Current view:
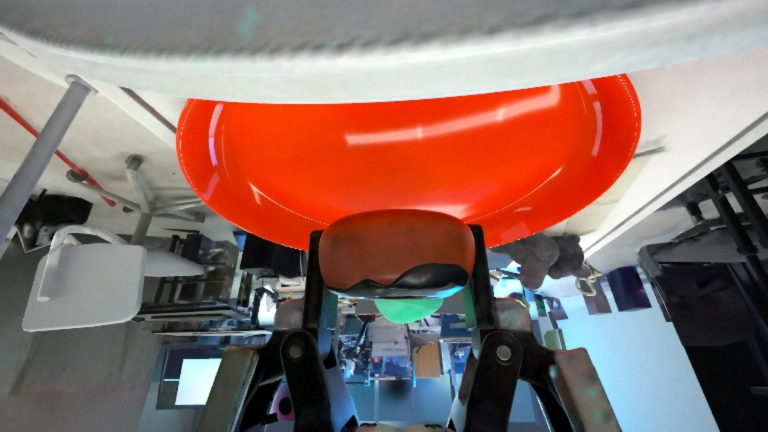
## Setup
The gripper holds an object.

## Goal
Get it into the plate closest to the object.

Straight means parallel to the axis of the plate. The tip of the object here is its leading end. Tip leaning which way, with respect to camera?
Toward the camera.
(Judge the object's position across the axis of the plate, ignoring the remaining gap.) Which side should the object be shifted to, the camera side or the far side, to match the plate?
The far side, 15.3 mm.
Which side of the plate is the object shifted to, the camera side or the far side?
The camera side, 15.3 mm.
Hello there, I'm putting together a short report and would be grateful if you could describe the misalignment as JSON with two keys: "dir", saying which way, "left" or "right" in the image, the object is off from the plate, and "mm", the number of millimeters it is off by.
{"dir": "left", "mm": 2.5}
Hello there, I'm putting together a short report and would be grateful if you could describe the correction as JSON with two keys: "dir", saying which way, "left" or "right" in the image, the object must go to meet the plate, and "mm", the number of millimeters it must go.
{"dir": "right", "mm": 2.5}
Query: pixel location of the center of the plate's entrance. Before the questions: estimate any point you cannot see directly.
[400, 203]
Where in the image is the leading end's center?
[395, 227]
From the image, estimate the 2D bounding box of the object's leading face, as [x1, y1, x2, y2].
[327, 205, 464, 240]
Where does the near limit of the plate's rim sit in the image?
[397, 7]
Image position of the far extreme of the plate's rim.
[401, 258]
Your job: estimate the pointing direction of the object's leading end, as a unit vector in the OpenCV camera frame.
[-0.01, -0.96, 0.28]
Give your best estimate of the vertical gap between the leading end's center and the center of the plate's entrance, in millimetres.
18.8 mm
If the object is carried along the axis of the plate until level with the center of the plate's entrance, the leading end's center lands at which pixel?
[394, 187]
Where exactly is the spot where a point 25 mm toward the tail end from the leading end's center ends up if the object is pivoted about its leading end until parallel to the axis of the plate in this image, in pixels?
[397, 288]
